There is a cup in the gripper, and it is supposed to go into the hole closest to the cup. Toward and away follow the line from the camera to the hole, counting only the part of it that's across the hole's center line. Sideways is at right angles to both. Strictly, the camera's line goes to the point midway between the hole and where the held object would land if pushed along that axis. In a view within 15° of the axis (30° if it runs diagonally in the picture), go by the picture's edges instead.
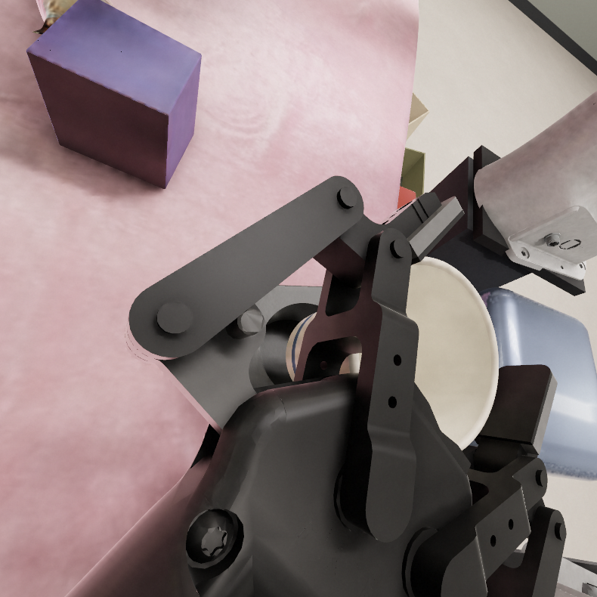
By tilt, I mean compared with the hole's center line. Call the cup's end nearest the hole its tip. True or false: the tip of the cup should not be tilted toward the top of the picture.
True
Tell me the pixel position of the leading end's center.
(326, 355)
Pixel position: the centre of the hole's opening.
(309, 349)
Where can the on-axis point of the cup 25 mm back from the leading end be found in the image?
(348, 355)
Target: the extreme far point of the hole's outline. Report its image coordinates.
(346, 330)
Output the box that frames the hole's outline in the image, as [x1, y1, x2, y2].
[260, 303, 352, 400]
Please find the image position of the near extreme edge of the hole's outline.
(265, 371)
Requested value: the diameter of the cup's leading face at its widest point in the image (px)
87
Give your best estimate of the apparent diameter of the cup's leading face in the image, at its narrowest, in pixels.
76
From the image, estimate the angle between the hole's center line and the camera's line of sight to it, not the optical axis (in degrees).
25
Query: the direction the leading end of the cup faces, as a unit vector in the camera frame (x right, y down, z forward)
[-0.47, 0.12, 0.87]
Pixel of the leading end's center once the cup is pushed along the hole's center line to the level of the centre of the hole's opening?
(318, 359)
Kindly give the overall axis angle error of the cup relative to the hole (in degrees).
12
